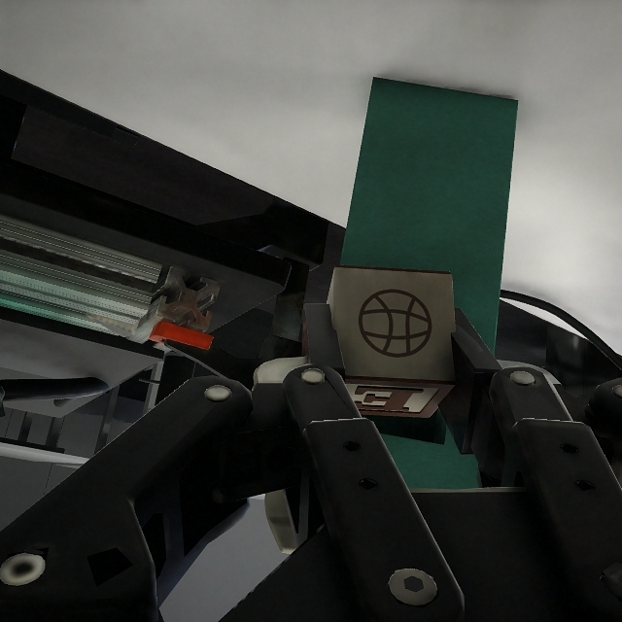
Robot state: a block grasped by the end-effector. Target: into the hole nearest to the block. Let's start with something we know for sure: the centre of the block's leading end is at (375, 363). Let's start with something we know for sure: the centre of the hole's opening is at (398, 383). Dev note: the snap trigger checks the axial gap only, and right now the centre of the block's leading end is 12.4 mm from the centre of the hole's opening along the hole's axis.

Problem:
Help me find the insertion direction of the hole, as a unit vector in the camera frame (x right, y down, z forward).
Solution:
[-0.02, 0.31, 0.95]

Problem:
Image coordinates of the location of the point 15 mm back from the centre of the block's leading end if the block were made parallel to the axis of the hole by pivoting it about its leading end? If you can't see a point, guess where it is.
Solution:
(381, 350)

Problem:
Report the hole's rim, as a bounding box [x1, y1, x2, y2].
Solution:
[338, 325, 456, 445]

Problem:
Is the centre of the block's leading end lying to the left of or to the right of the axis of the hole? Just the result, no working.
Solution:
Left

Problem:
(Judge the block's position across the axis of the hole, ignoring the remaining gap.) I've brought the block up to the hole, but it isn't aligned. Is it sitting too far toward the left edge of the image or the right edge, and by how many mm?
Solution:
The left edge, 8.3 mm

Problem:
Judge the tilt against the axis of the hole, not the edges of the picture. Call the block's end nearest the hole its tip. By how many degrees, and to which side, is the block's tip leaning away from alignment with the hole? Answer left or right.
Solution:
3 degrees, left

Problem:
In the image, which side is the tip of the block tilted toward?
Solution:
Left

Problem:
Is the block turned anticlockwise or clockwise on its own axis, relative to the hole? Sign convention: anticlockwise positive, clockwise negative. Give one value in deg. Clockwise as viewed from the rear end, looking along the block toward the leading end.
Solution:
+8

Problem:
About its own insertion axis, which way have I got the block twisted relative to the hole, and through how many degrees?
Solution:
Counterclockwise, through 8 degrees.

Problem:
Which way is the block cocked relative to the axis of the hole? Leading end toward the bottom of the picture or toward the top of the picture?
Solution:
Down

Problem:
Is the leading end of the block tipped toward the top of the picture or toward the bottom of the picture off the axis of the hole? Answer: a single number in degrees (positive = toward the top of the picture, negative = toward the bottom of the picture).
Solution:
-6

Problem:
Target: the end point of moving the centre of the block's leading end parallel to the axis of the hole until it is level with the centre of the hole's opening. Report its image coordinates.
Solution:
(370, 373)

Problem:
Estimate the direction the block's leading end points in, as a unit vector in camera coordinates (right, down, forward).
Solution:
[-0.07, 0.41, 0.91]

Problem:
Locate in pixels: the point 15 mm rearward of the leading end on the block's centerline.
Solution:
(384, 344)

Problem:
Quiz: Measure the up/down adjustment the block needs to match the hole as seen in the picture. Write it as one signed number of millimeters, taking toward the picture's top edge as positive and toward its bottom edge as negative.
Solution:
-3.1 mm

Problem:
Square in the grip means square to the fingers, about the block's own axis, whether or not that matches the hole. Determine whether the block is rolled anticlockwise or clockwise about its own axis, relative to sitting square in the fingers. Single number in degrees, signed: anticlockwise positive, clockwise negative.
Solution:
-3
